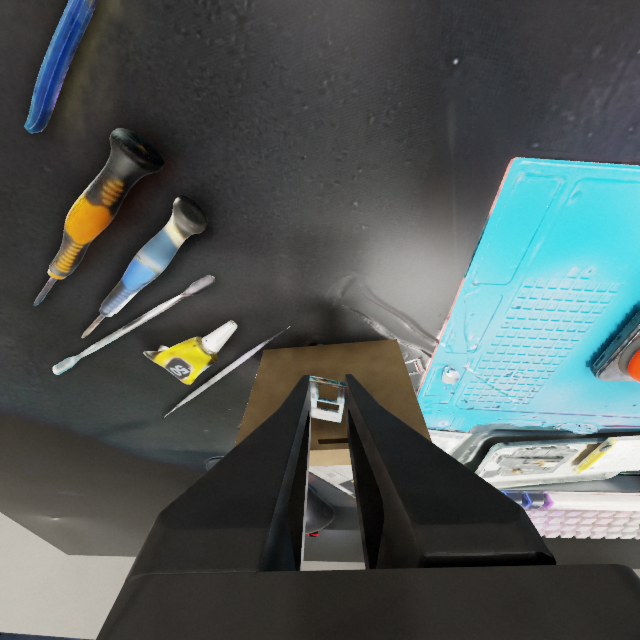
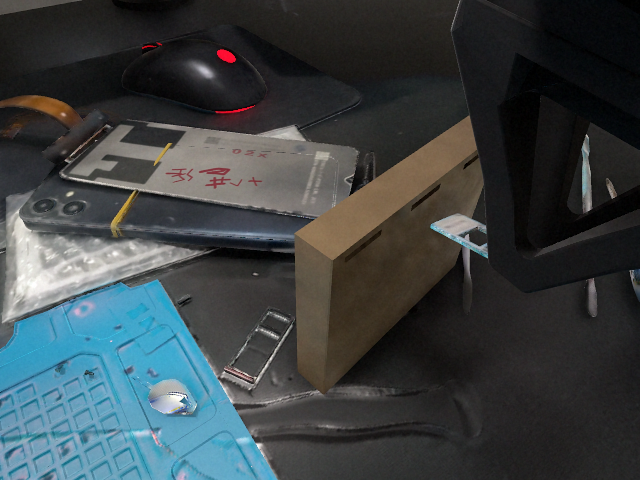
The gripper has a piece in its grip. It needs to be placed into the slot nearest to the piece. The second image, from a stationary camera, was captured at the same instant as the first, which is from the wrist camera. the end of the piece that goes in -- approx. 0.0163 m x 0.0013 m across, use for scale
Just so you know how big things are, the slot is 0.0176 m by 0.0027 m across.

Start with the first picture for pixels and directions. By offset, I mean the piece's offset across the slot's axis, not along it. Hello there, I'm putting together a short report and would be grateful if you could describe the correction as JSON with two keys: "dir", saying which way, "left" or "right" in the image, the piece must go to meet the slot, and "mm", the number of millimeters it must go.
{"dir": "right", "mm": 2.3}
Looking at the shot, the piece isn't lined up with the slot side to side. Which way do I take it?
Right
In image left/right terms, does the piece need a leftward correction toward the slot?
No
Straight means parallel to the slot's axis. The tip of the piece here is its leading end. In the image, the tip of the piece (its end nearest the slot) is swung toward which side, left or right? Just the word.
left
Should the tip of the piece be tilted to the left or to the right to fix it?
The tip should be tilted to the right.
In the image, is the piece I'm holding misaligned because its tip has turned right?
No
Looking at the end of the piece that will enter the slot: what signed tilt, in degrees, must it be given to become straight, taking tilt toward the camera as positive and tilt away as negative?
11.9°
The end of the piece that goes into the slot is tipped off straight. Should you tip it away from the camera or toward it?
toward
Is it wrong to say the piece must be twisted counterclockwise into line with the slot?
No
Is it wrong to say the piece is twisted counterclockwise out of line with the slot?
Yes
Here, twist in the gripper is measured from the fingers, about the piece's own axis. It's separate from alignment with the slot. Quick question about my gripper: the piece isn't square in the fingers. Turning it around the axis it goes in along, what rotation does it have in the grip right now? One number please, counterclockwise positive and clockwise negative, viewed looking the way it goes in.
-11.8°
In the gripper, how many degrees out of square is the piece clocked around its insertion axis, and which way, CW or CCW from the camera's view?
11.8° CW
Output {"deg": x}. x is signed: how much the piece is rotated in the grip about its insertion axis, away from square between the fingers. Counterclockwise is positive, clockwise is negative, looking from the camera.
{"deg": -11.8}
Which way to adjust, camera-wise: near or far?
Near.
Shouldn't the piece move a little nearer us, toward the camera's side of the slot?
Yes
